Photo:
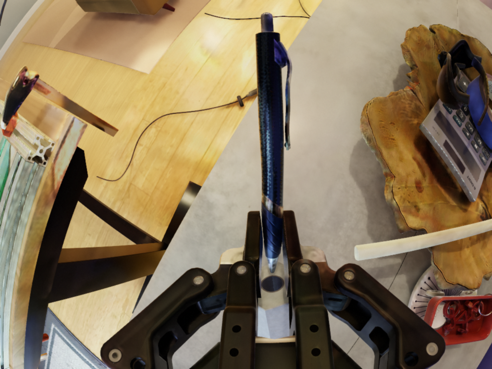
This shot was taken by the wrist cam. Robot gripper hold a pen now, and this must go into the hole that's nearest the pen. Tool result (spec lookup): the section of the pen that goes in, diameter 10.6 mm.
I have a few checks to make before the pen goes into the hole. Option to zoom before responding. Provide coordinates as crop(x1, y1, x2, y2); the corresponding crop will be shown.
crop(220, 210, 330, 320)
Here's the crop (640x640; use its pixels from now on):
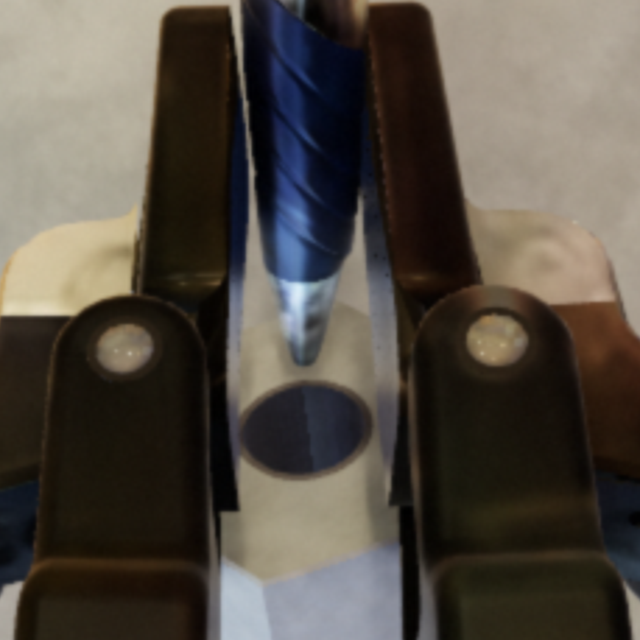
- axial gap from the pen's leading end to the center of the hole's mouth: 4.2 mm
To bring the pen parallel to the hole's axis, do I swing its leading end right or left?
right
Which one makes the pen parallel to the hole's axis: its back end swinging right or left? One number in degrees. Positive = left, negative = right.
6.1
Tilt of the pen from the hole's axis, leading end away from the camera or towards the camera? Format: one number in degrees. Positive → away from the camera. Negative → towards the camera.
0.9
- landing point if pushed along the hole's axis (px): [307, 383]
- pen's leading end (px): [304, 357]
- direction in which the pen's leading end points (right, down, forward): [0.05, 0.91, 0.41]
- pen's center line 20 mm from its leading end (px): [305, 219]
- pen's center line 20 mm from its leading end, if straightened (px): [284, 219]
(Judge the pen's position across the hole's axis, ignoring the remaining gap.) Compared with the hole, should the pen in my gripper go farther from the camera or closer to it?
It should go closer to the camera.
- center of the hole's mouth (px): [303, 428]
